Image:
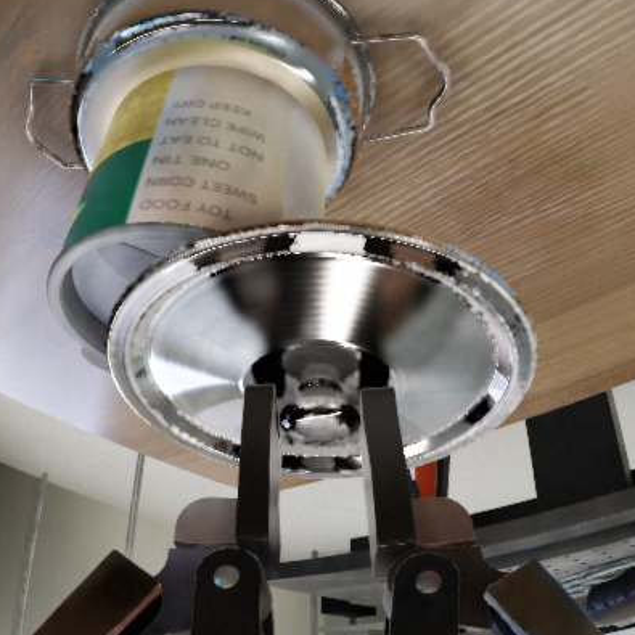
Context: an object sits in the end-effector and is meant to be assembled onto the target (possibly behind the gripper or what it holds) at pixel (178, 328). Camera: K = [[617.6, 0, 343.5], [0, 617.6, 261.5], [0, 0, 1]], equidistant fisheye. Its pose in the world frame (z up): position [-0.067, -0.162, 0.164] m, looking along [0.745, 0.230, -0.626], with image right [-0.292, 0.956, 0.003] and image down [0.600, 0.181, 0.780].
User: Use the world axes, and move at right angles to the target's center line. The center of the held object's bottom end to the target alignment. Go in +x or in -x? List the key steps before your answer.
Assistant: Move right ≈ -33.8 mm, along [-0.12, 0.99, 0.00]
Move away from the camera ≈ -1.1 mm, along [0.99, 0.12, 0.00]
x: -33.8 × -0.12 + -1.1 × 0.99 = 3.0 mm
Answer: +x

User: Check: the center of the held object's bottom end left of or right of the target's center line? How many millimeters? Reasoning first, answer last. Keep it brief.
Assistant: Leading end at (321, 375), target at (178, 328)
Gap along the axis ≈ 7.9 mm
Pushed straight on, it lands at (321, 345)
Its miss has a component of 144.6 px right
Scale that way ≈ 4.27 px/mm
Offset = 144.6 / 4.27 = 33.9 mm
Answer: 33.9 mm right

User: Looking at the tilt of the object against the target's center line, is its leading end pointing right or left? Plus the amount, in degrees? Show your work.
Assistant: Leading end at (321, 375)
10 mm back along its center line: (320, 412)
If it were straight, that would be at (320, 414)
The difference has a component of 0.8 px left
At about 4.5 px/mm, that's 0.8 / 4.5 = 0.2 mm
Its rear end leans asin(0.2 / 10) = 1° that way, so its leading end points right
Answer: 1 deg right

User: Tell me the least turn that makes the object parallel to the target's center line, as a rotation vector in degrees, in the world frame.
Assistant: [-2, 6, 0]

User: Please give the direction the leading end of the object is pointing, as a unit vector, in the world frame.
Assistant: [0.10, 0.03, -0.99]

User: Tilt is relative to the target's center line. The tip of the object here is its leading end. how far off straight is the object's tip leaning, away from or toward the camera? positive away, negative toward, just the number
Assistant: +6°

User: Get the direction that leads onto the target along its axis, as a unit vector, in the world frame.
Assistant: [0.00, 0.00, -1.00]
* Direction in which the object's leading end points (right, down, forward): [0.00, -0.71, 0.71]
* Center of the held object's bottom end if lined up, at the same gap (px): (174, 358)
